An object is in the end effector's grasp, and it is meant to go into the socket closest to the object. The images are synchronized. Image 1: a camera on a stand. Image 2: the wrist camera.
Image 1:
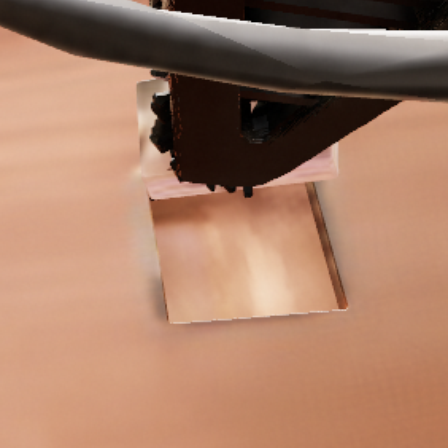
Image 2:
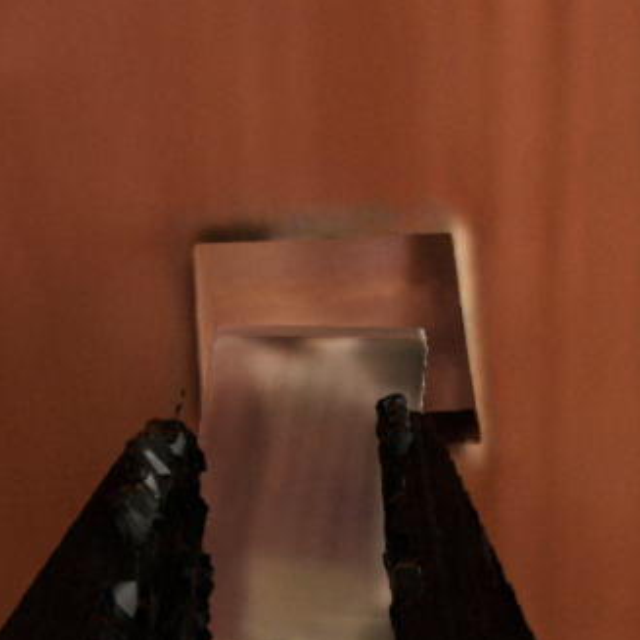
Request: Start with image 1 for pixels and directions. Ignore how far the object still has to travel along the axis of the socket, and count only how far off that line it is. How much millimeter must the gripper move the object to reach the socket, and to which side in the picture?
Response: 0.7 mm to the left
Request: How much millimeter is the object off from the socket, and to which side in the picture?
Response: 0.7 mm to the right
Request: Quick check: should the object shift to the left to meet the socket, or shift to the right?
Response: It should shift to the left.
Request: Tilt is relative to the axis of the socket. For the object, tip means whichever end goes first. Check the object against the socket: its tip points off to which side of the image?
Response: Right
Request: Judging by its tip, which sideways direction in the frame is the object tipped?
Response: Right
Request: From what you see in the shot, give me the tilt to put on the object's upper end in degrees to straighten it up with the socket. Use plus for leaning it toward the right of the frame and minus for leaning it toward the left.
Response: 12°
